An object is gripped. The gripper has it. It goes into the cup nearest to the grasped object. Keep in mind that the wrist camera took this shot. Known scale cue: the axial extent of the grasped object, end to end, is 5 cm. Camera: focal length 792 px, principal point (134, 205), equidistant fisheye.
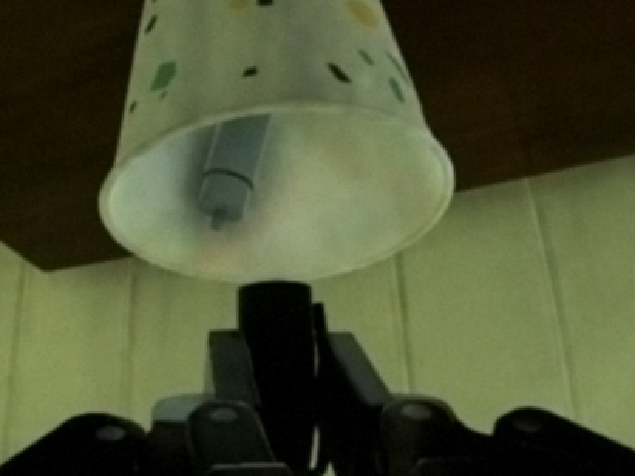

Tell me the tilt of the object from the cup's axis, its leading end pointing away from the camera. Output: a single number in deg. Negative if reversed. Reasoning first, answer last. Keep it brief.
Leading end at (274, 290)
30 mm back along its center line: (277, 423)
If it were straight, that would be at (277, 419)
The difference has a component of 4.8 px further from the camera
At about 1.13 px/mm, that's 4.8 / 1.13 = 4.2 mm
Its back end leans asin(4.2 / 30) = 8° that way, so its leading end points nearer to the camera
Answer: -8

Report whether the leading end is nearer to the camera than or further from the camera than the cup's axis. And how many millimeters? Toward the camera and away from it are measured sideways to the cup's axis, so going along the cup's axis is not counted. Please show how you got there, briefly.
Leading end at (274, 290), cup at (276, 210)
Gap along the axis ≈ 25.9 mm
Pushed straight in, it lands at (269, 191)
Its miss has a component of 19.1 px nearer to the camera
Scale that way ≈ 2.03 px/mm
Offset = 19.1 / 2.03 = 9.4 mm
Answer: 9.4 mm nearer
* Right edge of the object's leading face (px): (311, 288)
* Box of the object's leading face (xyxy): [236, 280, 311, 300]
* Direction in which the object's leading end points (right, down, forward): [0.02, -0.93, 0.37]
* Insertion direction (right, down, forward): [0.04, -0.87, 0.50]
